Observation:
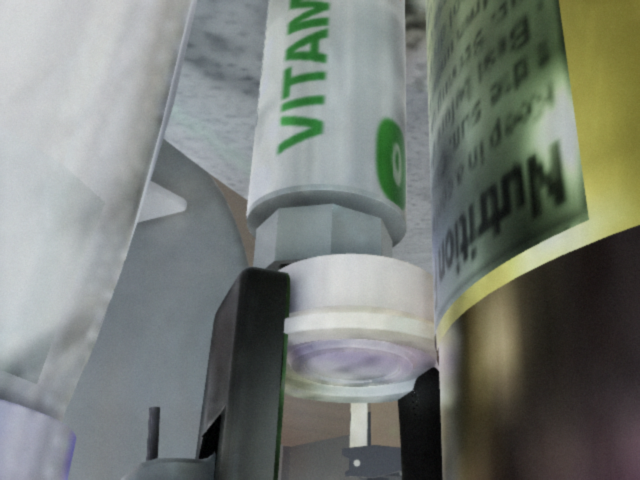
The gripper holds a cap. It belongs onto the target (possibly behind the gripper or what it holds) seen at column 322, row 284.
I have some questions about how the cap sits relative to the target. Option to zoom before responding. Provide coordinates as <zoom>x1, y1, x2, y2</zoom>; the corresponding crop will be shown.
<zoom>70, 90, 460, 480</zoom>
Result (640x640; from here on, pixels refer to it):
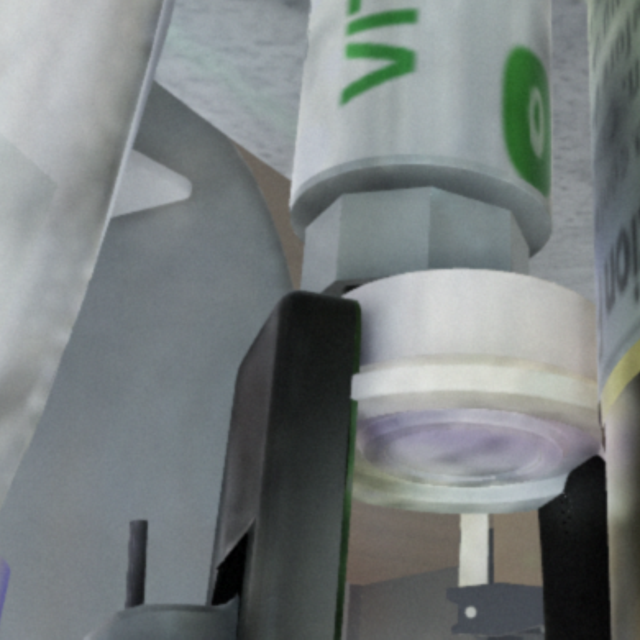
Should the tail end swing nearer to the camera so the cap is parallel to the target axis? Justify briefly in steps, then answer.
If it were straight, the cap would be seen about 69° from end-on
It's seen about 65° from end-on
Its tail end leans 69 - 65 = 4° nearer to the camera, so its leading end points further from the camera
So: No
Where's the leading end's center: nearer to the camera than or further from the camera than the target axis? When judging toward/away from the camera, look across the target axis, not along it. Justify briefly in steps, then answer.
Leading end at [463, 334], target at [414, 319]
Gap along the axis ≈ 2.9 mm
Pushed straight on, it lands at [463, 307]
Its miss has a component of 14.0 px nearer to the camera
Scale that way ≈ 3.69 px/mm
Offset = 14.0 / 3.69 = 3.8 mm
So: Nearer
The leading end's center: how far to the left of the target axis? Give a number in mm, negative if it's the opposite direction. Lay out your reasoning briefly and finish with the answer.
Leading end at [463, 334], target at [414, 319]
Gap along the axis ≈ 2.9 mm
Pushed straight on, it lands at [463, 307]
Its miss has a component of 48.9 px to the right
Scale that way ≈ 9.88 px/mm
Offset = 48.9 / 9.88 = 4.9 mm
So: -4.9
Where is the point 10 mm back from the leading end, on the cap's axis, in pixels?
[463, 430]
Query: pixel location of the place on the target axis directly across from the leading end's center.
[413, 345]
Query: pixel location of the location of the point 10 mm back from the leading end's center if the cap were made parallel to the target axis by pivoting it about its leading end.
[460, 433]
